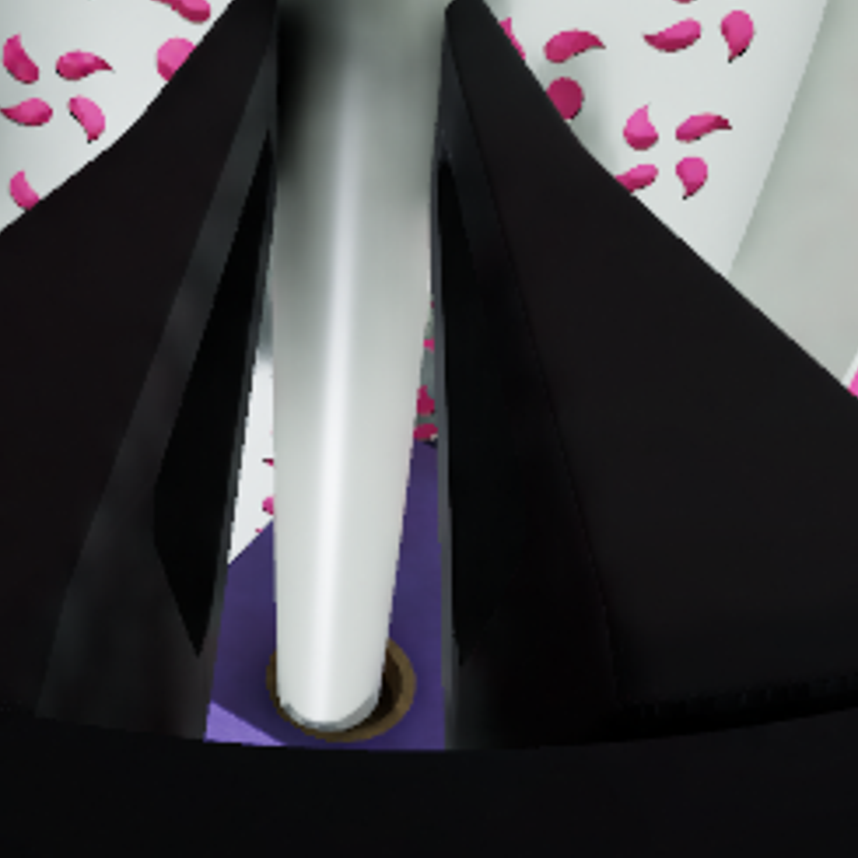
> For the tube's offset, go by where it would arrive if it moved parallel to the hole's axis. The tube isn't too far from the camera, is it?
No, it isn't.

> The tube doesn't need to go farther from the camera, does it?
Yes, it does.

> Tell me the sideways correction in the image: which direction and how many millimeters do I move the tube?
Right, 2 mm

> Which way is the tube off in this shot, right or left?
It's off to the left.

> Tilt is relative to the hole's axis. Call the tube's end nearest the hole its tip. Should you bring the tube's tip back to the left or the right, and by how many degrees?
The left, 5°
